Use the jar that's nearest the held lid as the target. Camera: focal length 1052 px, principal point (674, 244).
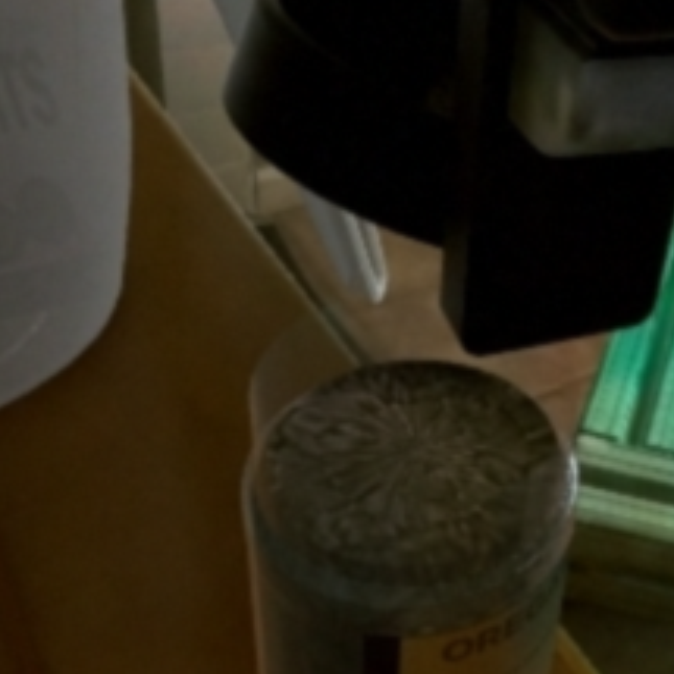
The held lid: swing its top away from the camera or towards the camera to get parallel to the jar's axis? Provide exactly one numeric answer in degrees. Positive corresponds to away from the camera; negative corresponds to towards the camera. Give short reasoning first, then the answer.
If it were straight, the held lid would be seen about 61° from end-on
It's seen about 69° from end-on
Its top leans 69 - 61 = 8° away from the camera, so its lower end points towards the camera
So: -8
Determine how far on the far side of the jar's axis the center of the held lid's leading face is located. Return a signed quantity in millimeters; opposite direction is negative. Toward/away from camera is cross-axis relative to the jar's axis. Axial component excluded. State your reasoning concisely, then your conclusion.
Lower end at (427, 156), jar at (418, 451)
Gap along the axis ≈ 41.7 mm
Pushed straight on, it lands at (417, 425)
Its miss has a component of 26.1 px away from the camera
Scale that way ≈ 5.3 px/mm
Offset = 26.1 / 5.3 = 4.9 mm
So: 4.9
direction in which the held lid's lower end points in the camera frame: [-0.43, 0.84, 0.34]
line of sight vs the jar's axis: 45°
